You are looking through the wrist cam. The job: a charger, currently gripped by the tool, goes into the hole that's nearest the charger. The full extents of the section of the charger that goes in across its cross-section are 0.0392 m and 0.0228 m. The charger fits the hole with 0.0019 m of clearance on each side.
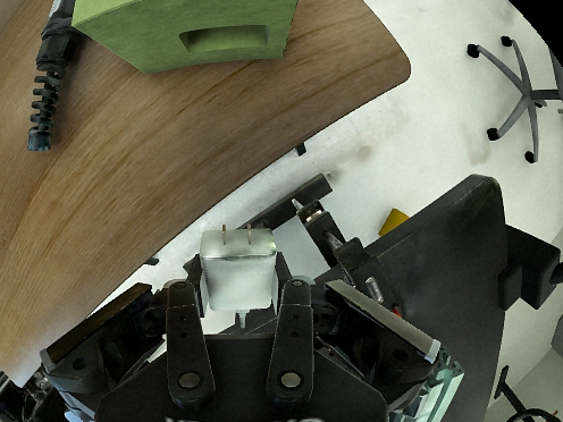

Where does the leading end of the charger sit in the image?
(236, 227)

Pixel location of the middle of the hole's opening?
(225, 38)

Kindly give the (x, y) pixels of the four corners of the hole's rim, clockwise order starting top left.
(176, 33), (271, 23), (268, 46), (189, 53)

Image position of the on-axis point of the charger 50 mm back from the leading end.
(239, 290)

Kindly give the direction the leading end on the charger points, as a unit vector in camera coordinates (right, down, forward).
[0.00, -0.70, -0.72]

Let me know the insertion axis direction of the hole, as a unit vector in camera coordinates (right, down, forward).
[-0.05, -0.92, -0.38]

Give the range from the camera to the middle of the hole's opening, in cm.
14.2 cm

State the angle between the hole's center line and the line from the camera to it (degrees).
62 degrees

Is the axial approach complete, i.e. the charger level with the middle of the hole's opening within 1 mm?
no

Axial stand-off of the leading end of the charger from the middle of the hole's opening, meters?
0.0988 m

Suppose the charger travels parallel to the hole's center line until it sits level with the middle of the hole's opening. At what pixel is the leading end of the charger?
(225, 35)

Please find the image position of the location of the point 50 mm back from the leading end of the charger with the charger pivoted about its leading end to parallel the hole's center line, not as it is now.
(243, 313)

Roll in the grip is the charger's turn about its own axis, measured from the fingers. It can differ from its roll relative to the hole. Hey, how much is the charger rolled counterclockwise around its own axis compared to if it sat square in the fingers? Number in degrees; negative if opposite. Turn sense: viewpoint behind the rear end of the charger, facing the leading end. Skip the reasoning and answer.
0

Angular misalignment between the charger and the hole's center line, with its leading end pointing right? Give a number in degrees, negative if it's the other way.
1

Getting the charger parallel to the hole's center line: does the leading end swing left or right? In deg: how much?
left, 1 degree

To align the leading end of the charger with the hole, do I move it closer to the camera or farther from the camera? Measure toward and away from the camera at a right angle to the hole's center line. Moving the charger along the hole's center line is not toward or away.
farther

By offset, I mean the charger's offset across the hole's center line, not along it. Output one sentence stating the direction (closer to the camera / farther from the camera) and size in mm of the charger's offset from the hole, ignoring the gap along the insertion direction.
The charger is 3.4 mm closer to the camera.

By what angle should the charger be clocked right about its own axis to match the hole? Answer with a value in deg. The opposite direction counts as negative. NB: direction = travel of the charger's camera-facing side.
-2

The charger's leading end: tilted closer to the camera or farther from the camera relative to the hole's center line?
closer
